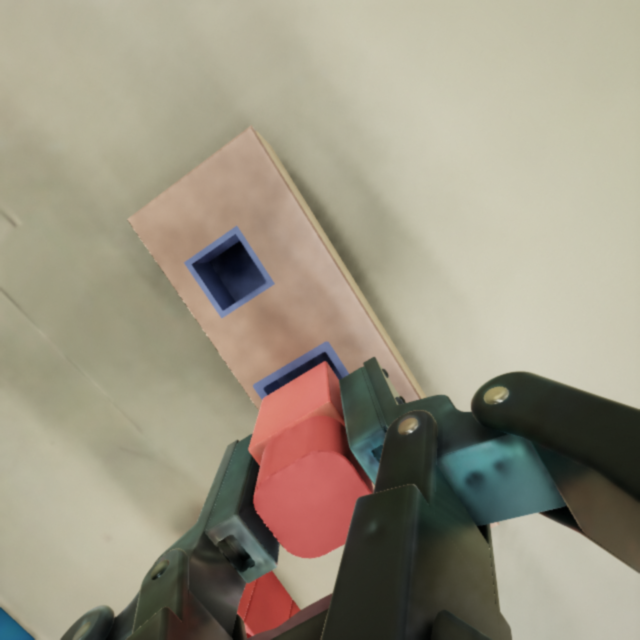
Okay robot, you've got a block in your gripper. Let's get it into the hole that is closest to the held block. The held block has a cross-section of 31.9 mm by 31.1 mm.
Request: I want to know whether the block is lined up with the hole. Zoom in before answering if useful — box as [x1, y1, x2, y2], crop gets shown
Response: [180, 260, 470, 550]
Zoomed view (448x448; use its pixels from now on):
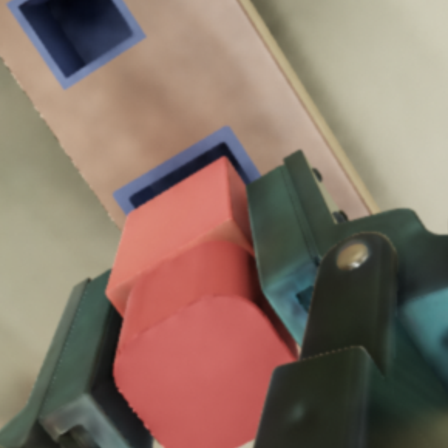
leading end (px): (207,231)
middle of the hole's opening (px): (207,218)
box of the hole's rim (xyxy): [127, 140, 288, 291]
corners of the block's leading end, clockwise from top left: (126,214), (225,154), (287,248), (190,304)
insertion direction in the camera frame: [0.10, -0.20, 0.97]
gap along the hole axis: 5.0 mm
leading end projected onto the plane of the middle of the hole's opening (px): (209,223)
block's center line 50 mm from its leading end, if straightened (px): (177,346)
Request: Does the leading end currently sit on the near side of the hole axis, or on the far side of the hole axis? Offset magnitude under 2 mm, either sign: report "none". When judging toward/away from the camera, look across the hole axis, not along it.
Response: none
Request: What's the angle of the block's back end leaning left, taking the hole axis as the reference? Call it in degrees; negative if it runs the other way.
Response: -7
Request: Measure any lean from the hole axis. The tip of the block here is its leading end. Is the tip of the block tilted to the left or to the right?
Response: The tip is tilted to the left.
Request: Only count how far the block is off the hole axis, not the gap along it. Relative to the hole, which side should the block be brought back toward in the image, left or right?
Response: Left
